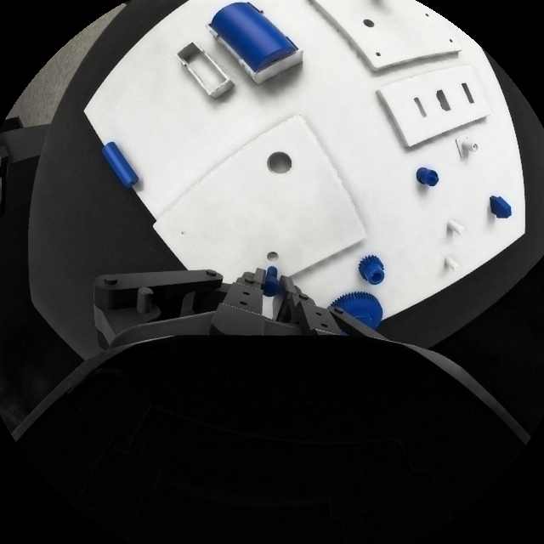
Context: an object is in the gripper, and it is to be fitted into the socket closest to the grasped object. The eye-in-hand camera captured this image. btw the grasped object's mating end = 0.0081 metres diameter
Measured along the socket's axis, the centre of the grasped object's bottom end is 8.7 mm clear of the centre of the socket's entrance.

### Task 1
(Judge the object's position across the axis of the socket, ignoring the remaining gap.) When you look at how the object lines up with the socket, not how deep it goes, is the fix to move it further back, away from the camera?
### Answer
No

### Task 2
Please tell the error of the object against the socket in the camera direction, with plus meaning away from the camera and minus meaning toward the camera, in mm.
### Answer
+7.5 mm

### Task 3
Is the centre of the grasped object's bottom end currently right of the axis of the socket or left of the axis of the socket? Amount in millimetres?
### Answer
1.7 mm right

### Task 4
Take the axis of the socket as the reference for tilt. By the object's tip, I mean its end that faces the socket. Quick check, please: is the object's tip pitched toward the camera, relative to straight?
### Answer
No

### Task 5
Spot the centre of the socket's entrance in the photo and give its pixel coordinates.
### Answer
x=272, y=256

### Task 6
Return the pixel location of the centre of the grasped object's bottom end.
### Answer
x=272, y=270

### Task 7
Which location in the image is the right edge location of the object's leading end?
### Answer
x=277, y=271

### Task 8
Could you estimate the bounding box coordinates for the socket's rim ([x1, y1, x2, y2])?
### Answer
[267, 251, 278, 261]

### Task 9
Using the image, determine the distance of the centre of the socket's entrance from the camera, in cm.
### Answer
17.1 cm

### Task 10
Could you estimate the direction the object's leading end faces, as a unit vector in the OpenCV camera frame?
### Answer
[0.08, -0.46, 0.89]

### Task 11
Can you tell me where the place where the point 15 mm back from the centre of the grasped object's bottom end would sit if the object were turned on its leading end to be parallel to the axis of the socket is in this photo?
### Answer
x=270, y=281

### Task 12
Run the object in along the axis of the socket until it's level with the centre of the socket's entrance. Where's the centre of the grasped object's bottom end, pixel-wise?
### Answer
x=273, y=265
